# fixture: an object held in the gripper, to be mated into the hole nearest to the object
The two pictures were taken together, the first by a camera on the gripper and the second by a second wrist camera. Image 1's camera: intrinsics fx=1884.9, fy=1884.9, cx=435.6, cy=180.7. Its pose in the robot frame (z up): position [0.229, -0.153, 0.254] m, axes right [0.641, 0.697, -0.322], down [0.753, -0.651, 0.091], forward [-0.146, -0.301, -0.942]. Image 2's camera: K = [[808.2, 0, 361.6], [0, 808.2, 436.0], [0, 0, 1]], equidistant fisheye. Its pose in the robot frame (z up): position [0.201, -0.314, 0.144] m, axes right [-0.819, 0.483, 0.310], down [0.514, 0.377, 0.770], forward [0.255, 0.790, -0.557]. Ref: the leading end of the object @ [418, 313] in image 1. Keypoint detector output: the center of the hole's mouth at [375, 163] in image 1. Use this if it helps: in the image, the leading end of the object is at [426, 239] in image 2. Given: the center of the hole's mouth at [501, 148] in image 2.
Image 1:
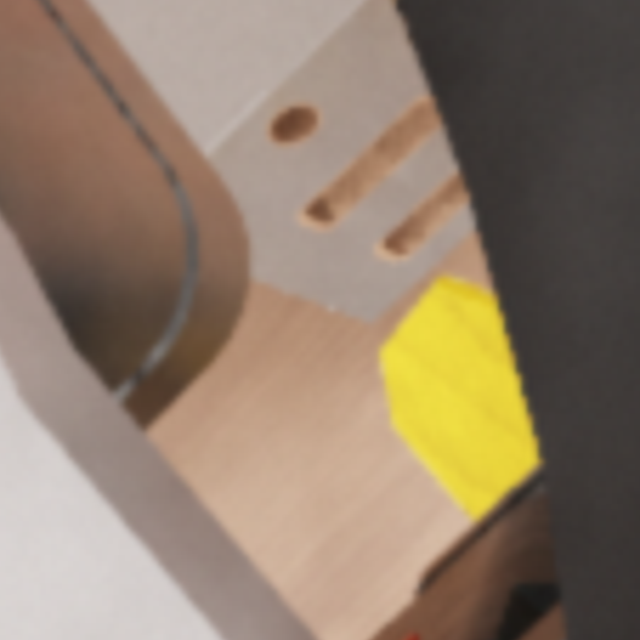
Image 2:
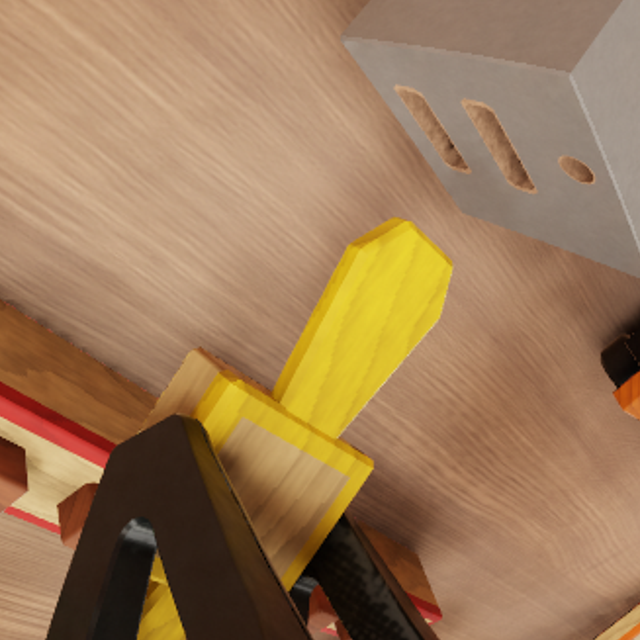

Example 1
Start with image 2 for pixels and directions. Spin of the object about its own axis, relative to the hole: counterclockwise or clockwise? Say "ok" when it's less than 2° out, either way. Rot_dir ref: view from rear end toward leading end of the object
counterclockwise
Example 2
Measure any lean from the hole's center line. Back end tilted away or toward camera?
away
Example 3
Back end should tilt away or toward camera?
toward
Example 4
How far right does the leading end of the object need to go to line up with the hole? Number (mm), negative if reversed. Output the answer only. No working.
1
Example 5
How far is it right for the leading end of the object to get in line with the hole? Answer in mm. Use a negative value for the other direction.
1
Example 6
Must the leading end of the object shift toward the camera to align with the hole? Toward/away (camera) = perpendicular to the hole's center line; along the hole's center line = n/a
no
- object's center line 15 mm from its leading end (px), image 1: [485, 413]
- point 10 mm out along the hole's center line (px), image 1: [408, 224]
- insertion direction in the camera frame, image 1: [-0.40, -0.70, 0.59]
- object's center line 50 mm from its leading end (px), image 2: [238, 515]
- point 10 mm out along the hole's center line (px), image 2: [468, 194]
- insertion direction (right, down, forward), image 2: [0.57, -0.82, 0.05]
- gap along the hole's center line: 21 mm
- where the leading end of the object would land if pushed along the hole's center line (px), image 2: [500, 136]
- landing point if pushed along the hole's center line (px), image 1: [347, 179]
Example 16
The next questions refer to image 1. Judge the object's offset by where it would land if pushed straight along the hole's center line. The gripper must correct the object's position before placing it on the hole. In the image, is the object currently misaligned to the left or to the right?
To the left
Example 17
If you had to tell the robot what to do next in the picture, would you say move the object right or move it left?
I'd say move it right.
